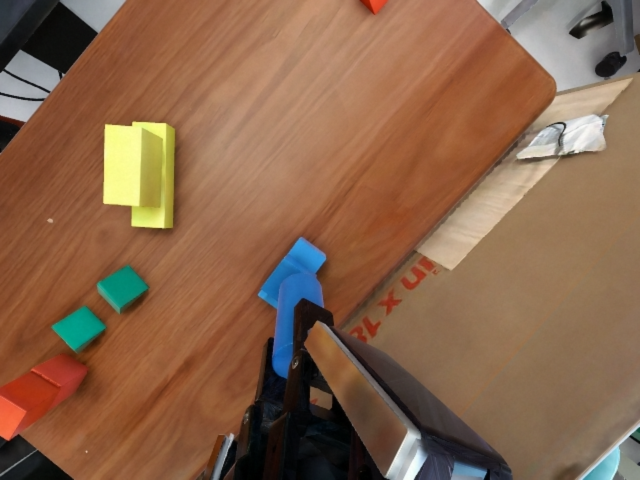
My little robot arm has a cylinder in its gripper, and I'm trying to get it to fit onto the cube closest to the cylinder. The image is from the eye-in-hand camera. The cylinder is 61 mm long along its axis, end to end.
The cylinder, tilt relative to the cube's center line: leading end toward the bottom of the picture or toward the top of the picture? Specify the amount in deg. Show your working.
Leading end at (300, 290)
10 mm back along its center line: (300, 299)
If it were straight, that would be at (299, 294)
The difference has a component of 5.6 px toward the bottom of the picture
At about 1.47 px/mm, that's 5.6 / 1.47 = 3.8 mm
Its back end leans asin(3.8 / 10) = 22° that way, so its leading end points toward the top of the picture
=> Up, 22°
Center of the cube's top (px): (288, 285)
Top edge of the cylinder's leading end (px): (300, 272)
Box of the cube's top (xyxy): [259, 257, 316, 313]
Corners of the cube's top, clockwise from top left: (283, 257), (316, 282), (292, 313), (259, 288)
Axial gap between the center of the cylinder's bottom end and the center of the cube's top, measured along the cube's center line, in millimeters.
Unclear from nearly end-on: roughly 5 to 27 mm. A side view would help.
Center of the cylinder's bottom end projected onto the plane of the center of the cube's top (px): (301, 287)
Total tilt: 23°
